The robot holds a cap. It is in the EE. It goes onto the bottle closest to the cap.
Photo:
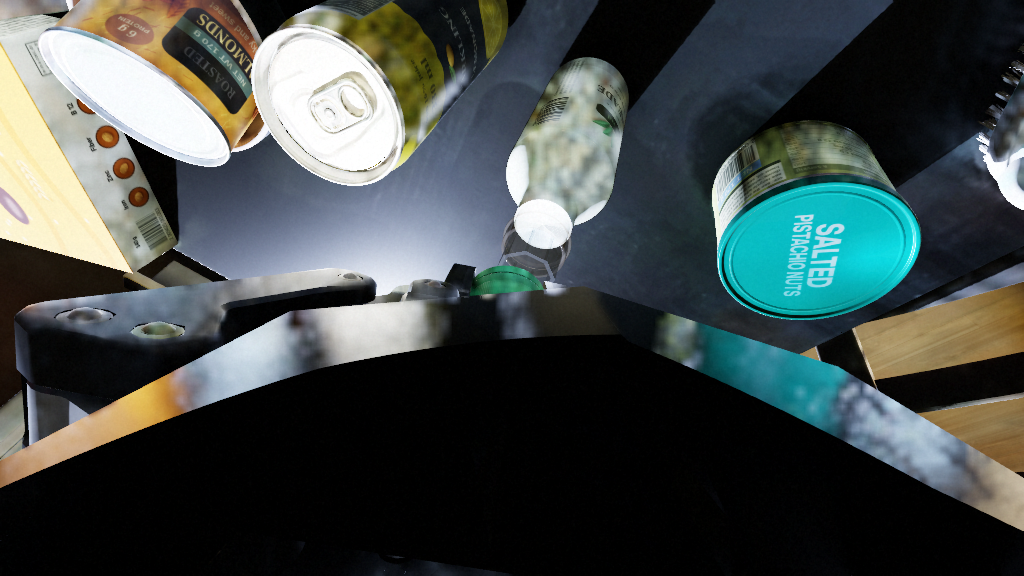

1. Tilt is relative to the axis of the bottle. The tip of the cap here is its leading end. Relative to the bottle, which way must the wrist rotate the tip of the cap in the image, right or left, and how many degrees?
Right, 9 degrees

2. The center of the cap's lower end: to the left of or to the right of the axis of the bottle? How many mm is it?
3 mm left

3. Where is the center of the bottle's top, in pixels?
(524, 274)

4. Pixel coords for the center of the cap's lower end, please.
(506, 295)

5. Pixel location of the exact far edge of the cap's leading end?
(498, 322)

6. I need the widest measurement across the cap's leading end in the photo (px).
77

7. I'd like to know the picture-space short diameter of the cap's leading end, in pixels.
58

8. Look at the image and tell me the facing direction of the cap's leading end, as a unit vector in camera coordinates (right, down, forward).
[0.08, -0.63, 0.77]

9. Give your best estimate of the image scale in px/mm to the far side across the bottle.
2.1

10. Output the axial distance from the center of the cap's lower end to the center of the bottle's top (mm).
12

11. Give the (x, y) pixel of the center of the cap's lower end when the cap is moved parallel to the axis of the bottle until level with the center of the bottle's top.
(515, 271)
